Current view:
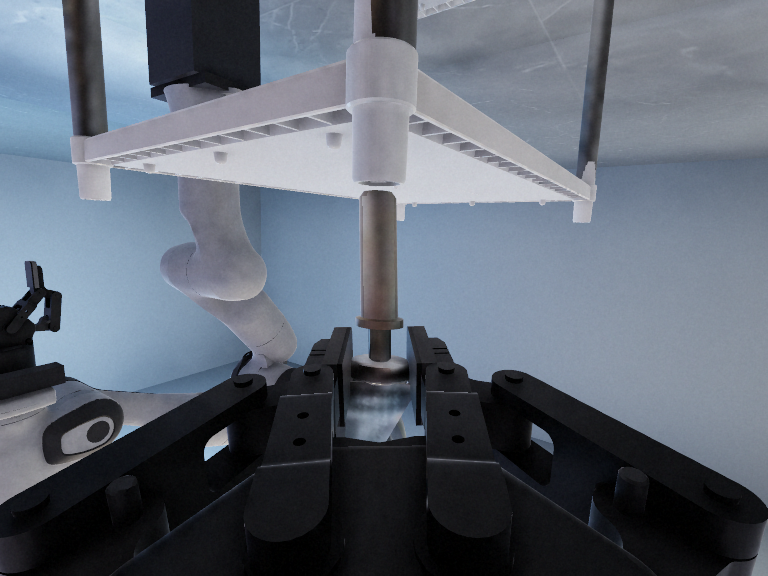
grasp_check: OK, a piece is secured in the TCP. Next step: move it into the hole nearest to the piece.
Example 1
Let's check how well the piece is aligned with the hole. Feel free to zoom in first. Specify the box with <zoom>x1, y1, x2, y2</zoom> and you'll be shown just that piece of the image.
<zoom>270, 150, 440, 320</zoom>
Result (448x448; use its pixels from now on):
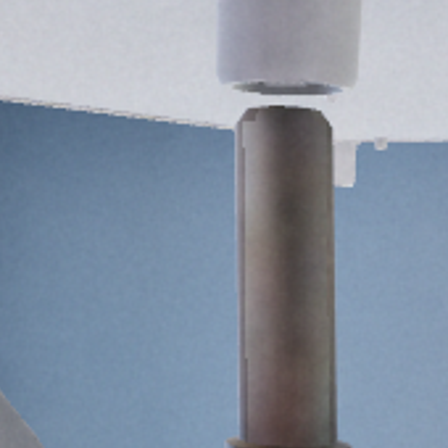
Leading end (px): (283, 108)
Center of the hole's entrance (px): (287, 88)
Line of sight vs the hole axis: 83°
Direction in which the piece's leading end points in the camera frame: [0.02, -0.99, -0.15]
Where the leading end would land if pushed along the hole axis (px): (284, 86)
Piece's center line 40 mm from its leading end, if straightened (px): (276, 390)
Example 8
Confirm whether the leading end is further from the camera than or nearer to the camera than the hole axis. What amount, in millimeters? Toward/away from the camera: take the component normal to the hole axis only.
Unclear from this view: probably between 6.0 mm nearer and 8.0 mm further. A closer look or another angle would help.
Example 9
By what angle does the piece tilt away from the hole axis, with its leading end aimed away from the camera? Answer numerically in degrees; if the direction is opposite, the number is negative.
0
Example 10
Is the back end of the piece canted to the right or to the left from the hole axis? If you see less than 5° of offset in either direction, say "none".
none
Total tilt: 1°
